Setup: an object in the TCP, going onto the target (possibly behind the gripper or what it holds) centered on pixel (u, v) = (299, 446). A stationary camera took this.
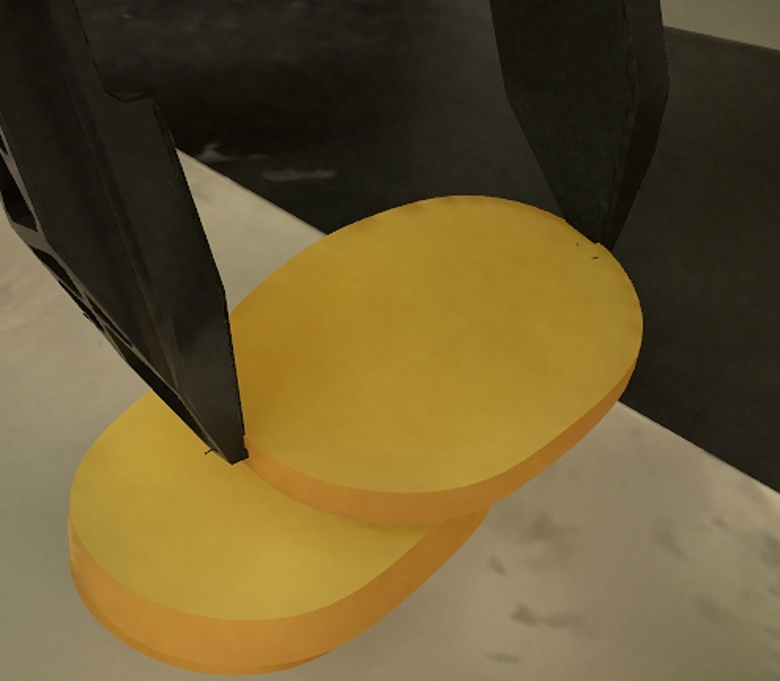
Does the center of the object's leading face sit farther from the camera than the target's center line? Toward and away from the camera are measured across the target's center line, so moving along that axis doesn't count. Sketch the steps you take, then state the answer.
Lower end at (432, 353), target at (299, 446)
Gap along the axis ≈ 5.4 mm
Pushed straight on, it lands at (428, 375)
Its miss has a component of 84.2 px farther from the camera
Scale that way ≈ 5.01 px/mm
Offset = 84.2 / 5.01 = 16.8 mm
Answer: Yes
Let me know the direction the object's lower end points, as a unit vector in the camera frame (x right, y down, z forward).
[-0.04, 0.67, 0.74]
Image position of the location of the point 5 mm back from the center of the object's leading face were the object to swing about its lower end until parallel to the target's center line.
(435, 331)
